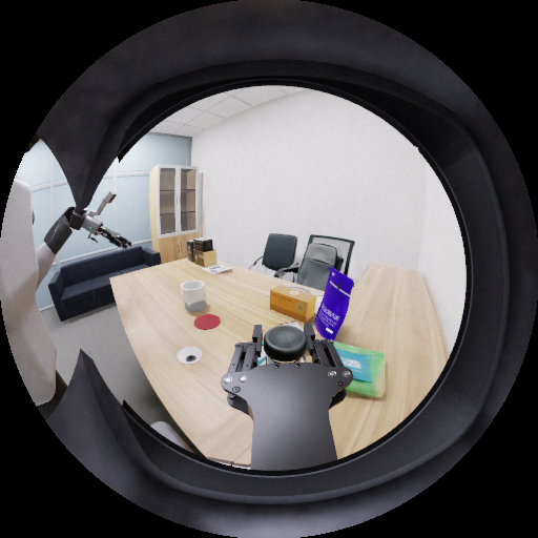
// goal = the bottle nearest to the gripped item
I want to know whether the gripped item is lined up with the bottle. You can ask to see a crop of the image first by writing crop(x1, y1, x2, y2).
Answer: crop(230, 300, 340, 410)
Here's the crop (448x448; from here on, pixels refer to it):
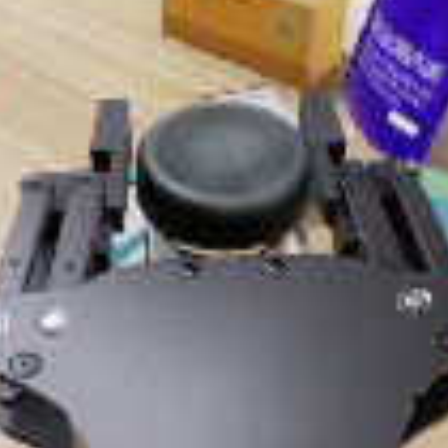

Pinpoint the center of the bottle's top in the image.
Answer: (222, 210)

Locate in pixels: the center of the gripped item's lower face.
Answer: (222, 188)

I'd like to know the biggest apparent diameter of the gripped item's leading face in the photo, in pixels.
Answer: 176 px

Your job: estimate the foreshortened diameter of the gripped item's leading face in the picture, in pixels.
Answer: 119 px

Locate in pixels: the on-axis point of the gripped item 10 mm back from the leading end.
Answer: (225, 157)

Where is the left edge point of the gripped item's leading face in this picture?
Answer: (135, 181)

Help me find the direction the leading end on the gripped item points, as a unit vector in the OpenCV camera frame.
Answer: [-0.01, 0.94, 0.34]

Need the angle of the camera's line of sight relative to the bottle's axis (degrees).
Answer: 47 degrees

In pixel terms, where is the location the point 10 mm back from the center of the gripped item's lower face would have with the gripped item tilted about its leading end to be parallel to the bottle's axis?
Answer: (225, 156)

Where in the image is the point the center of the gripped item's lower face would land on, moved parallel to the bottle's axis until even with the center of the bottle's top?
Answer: (220, 214)

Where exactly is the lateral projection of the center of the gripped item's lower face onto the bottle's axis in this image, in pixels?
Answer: (224, 184)
